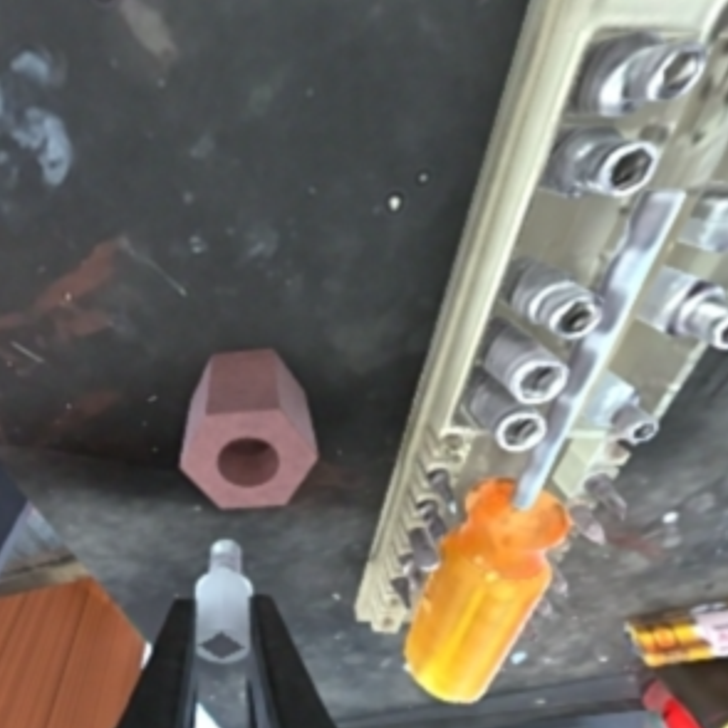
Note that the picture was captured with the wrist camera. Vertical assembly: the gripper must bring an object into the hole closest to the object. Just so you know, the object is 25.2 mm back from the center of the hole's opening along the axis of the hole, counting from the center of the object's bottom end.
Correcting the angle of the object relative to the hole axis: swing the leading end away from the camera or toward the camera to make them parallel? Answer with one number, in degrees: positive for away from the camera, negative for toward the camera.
-1
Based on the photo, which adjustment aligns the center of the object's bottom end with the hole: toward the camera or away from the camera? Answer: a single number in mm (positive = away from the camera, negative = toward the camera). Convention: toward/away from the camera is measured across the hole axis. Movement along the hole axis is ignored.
-6
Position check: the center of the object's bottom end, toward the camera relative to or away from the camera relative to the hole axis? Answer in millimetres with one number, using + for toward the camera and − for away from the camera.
-6
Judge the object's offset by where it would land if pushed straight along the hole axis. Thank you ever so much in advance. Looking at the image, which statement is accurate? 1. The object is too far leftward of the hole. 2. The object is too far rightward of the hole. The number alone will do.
1
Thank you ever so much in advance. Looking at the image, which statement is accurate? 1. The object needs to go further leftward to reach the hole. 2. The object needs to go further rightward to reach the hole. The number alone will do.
2
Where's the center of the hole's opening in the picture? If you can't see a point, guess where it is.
(248, 463)
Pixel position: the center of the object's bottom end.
(225, 549)
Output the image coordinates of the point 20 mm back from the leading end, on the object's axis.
(222, 624)
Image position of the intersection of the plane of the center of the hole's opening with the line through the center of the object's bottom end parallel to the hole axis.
(228, 480)
